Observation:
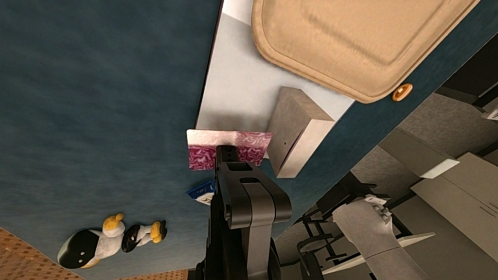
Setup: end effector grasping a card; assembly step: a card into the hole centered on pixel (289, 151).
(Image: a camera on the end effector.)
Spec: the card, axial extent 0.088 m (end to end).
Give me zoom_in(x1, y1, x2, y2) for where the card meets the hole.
zoom_in(120, 60, 330, 270)
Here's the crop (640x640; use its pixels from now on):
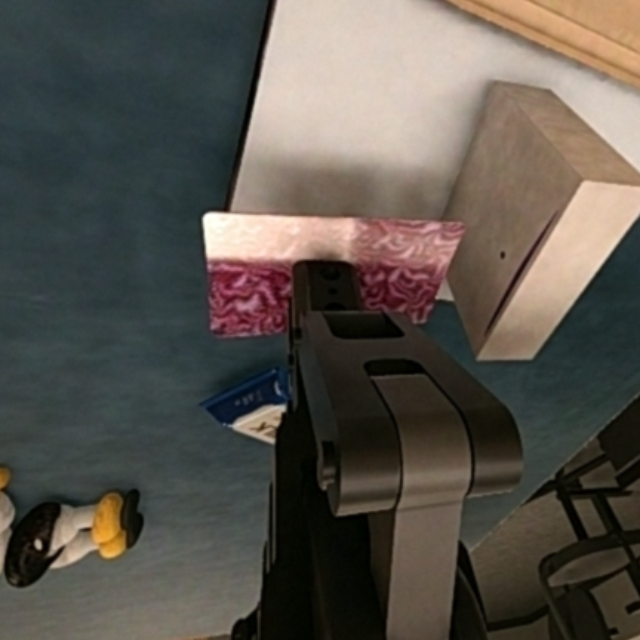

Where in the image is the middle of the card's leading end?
(444, 276)

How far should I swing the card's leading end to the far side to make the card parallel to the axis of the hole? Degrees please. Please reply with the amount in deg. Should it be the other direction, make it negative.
0

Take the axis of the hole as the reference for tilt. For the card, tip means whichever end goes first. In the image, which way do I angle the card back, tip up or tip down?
Tip down

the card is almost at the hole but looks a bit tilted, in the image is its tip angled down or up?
its tip is angled up.

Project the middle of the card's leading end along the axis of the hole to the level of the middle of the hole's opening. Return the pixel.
(489, 278)

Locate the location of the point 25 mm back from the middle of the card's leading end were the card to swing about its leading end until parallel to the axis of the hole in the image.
(384, 274)

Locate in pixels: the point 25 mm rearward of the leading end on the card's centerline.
(384, 277)

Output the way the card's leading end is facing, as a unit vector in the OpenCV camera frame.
[0.96, 0.02, 0.29]

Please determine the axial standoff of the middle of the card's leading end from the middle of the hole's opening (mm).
19.8

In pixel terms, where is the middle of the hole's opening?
(515, 279)

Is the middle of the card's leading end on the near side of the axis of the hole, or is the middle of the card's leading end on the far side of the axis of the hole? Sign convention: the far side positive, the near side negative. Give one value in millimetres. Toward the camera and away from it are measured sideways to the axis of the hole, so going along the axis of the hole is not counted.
19.5

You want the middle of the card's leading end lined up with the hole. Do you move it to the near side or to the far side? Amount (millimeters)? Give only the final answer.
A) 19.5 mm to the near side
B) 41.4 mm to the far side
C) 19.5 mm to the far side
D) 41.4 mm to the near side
A

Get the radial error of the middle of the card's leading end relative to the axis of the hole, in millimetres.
19.5
